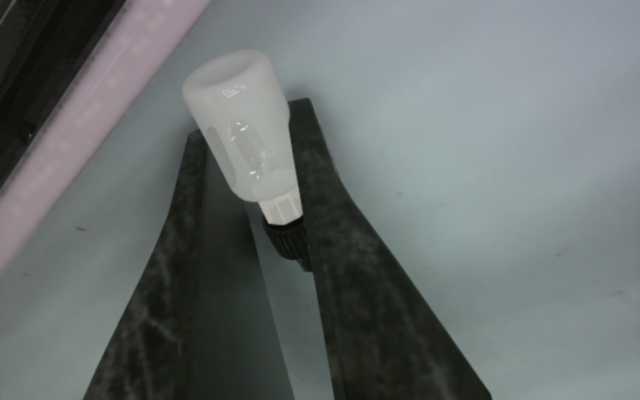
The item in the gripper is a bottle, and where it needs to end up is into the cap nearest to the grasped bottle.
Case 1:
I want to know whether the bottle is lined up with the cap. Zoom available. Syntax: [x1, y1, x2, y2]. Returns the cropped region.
[160, 80, 390, 310]
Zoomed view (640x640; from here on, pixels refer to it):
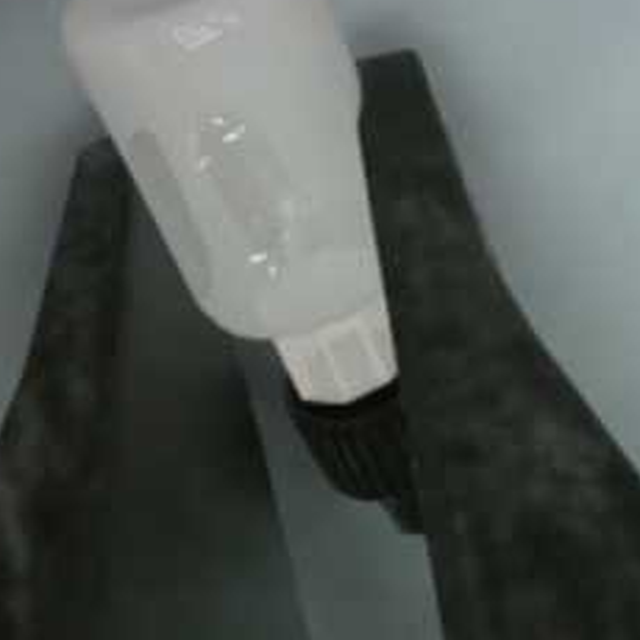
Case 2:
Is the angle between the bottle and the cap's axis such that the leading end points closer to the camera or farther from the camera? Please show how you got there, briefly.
If it were straight, the bottle would be seen about 50° from end-on
It's seen about 54° from end-on
Its back end leans 54 - 50 = 4° farther from the camera, so its leading end points closer to the camera
Answer: Closer
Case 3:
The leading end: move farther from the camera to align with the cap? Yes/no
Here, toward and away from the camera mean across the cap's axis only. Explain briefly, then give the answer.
Leading end at [350, 360], cap at [355, 370]
Gap along the axis ≈ 6.6 mm
Pushed straight in, it lands at [372, 407]
Its miss has a component of 40.8 px closer to the camera
Scale that way ≈ 6.5 px/mm
Offset = 40.8 / 6.5 = 6.3 mm
Answer: Yes
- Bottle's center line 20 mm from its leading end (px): [273, 189]
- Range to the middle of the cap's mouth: 13.5 cm
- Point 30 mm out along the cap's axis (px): [242, 133]
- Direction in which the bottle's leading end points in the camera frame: [0.29, 0.75, 0.59]
